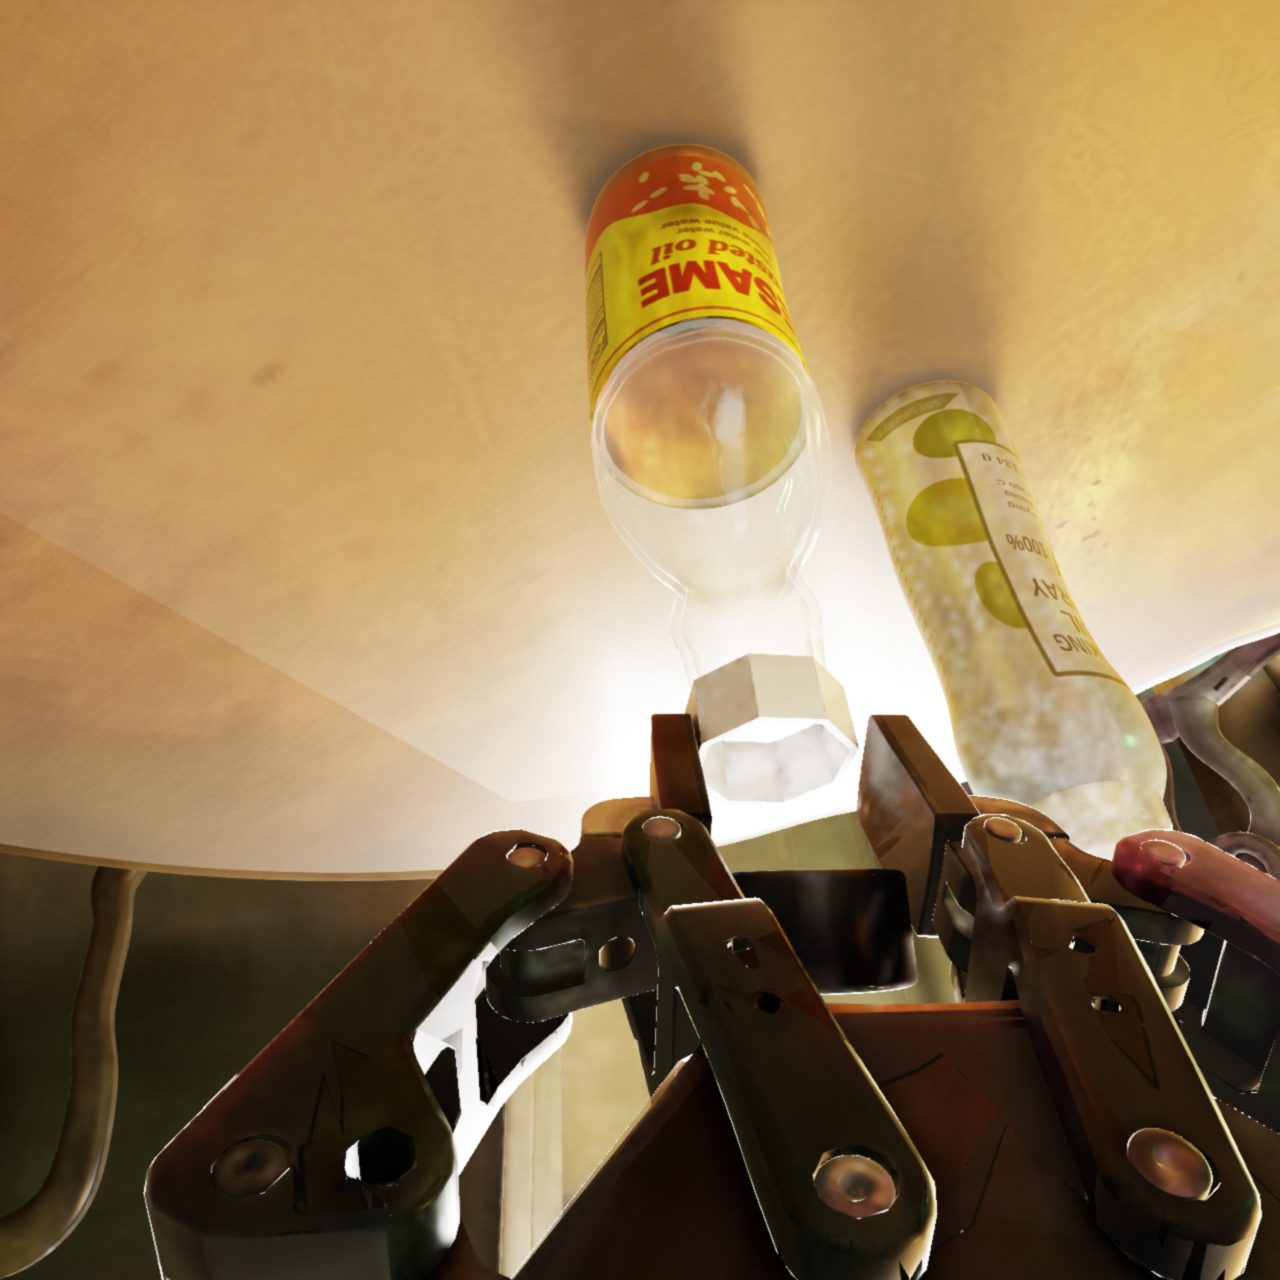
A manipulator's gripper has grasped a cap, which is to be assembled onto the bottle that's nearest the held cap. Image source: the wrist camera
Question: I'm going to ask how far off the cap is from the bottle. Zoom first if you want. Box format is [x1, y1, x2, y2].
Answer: [550, 620, 970, 1040]
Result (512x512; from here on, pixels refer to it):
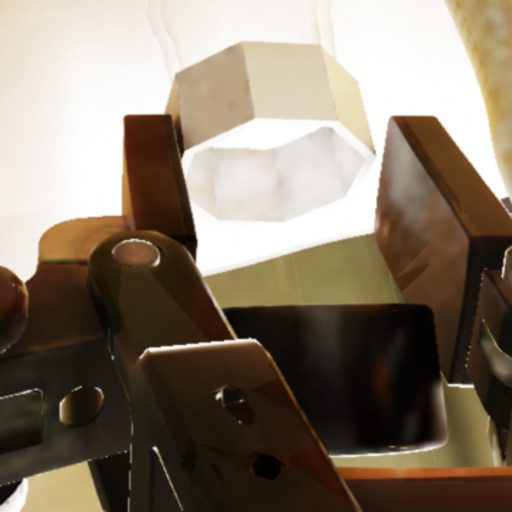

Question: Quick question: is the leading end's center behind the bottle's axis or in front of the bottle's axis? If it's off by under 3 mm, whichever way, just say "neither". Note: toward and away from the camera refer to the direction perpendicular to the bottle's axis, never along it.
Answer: neither

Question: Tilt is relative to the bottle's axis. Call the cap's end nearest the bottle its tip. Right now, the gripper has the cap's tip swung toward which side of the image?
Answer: Right

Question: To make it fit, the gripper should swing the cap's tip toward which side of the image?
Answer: Left

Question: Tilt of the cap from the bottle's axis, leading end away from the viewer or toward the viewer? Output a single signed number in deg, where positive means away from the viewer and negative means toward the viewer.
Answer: -24

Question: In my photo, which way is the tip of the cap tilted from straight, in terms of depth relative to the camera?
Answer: Toward the camera

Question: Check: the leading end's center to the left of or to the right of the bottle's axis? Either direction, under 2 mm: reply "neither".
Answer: neither

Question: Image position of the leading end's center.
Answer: (297, 307)

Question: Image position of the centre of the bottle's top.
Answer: (272, 176)

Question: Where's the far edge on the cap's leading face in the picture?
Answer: (304, 311)

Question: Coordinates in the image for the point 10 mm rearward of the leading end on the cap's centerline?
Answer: (302, 386)

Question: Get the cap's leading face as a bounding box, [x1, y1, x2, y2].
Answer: [166, 301, 432, 313]

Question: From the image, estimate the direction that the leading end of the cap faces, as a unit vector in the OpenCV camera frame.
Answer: [-0.02, -0.96, 0.28]

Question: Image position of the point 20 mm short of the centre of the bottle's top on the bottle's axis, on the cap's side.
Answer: (295, 302)

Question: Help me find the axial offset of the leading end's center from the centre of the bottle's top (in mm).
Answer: 20.8 mm

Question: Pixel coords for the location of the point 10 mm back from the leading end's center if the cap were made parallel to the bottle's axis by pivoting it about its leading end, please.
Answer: (310, 379)

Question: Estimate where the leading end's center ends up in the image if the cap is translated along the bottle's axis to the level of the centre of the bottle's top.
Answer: (273, 175)
